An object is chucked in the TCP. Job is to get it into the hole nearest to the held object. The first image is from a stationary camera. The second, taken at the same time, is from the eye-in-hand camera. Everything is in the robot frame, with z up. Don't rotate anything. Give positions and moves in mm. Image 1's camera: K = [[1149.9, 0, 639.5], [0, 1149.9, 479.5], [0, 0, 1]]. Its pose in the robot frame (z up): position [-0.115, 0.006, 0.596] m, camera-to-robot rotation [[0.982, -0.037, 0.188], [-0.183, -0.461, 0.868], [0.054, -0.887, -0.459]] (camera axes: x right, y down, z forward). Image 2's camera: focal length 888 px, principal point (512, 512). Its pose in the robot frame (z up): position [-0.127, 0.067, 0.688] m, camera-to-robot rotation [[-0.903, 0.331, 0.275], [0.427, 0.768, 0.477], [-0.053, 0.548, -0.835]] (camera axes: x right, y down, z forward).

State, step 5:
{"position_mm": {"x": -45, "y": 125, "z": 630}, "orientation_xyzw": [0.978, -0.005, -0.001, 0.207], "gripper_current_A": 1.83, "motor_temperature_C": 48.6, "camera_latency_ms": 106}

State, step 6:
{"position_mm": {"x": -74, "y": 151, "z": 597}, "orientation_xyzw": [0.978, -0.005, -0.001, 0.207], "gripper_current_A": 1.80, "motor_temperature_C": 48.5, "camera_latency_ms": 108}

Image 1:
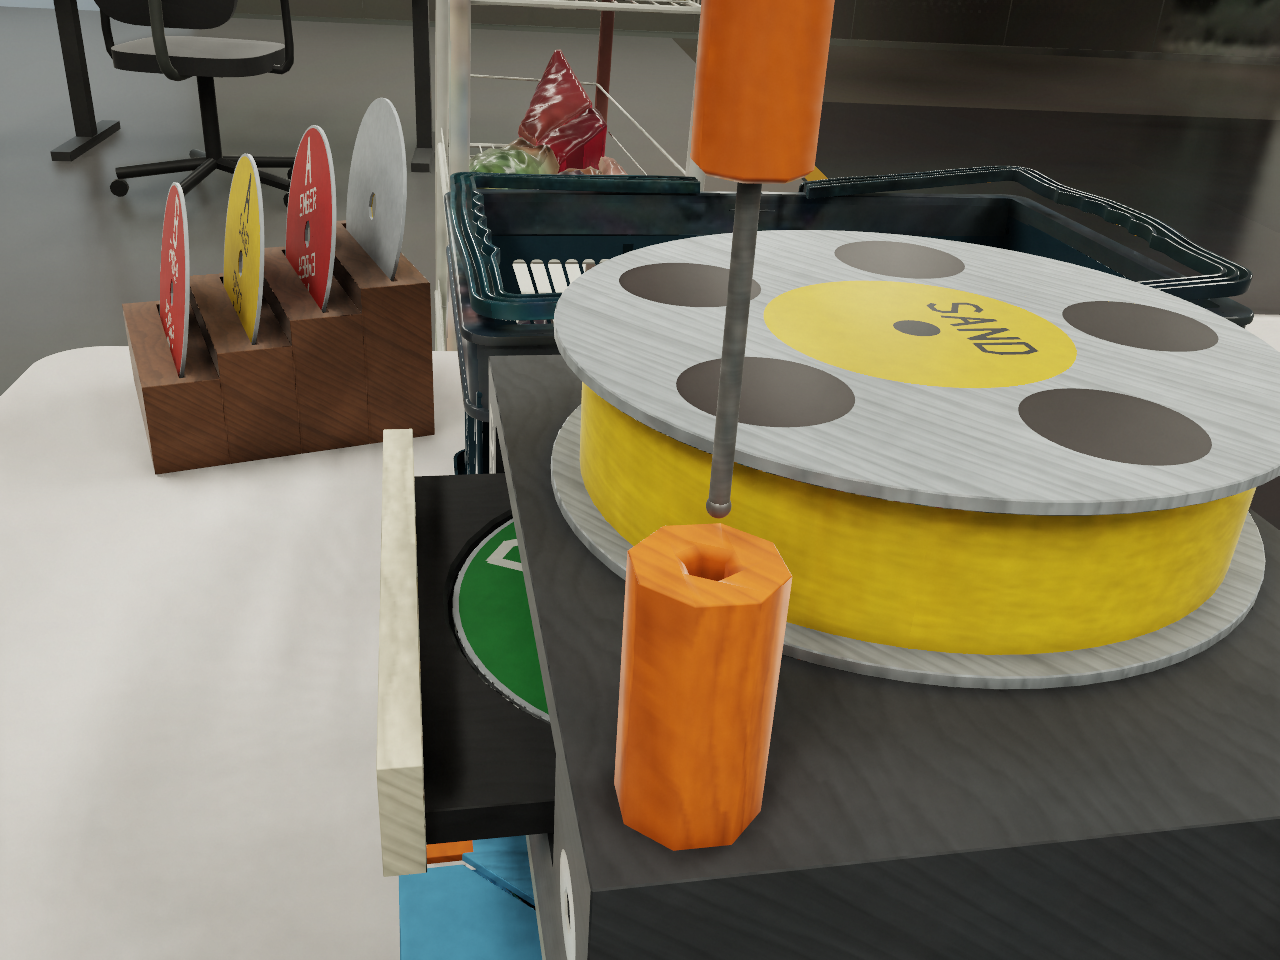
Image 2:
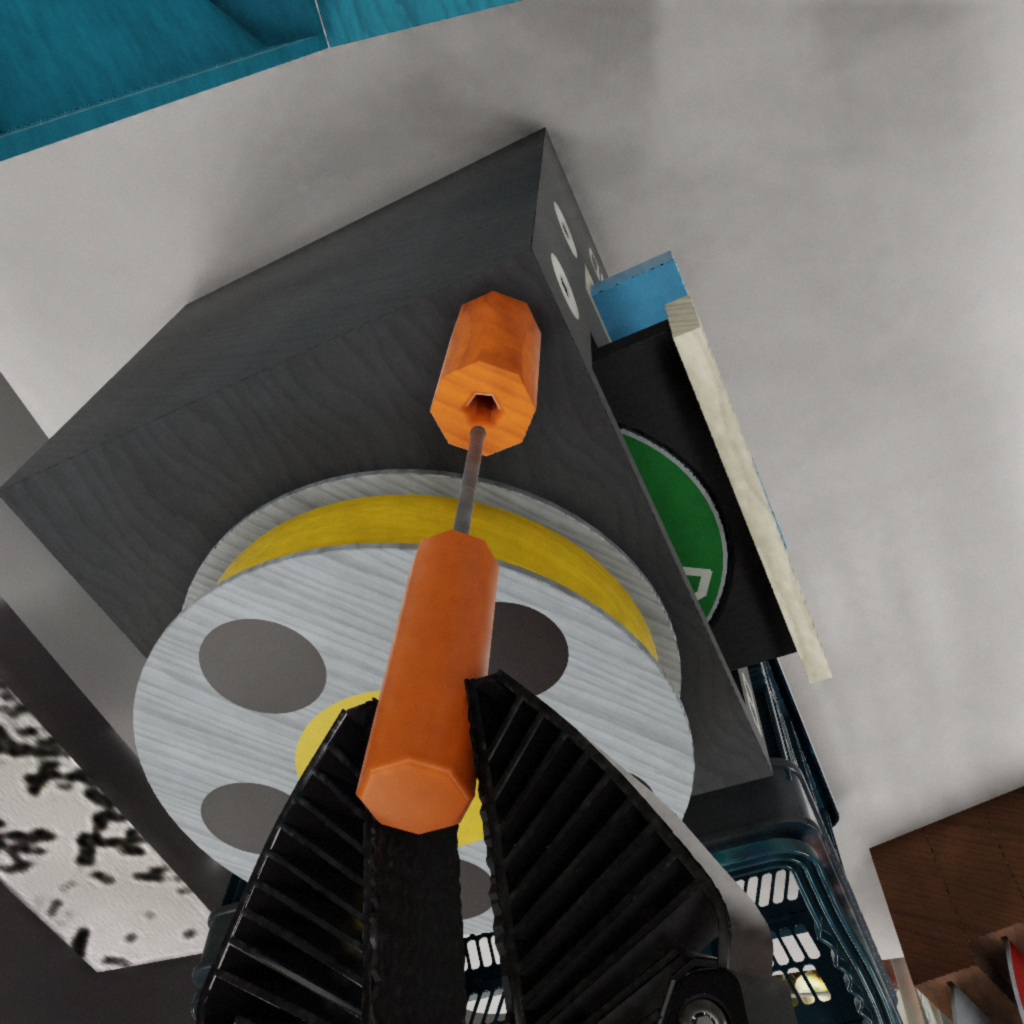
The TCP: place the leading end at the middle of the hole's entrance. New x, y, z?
{"x": -75, "y": 150, "z": 590}

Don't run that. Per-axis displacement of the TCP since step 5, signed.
{"x": -29, "y": 26, "z": -33}
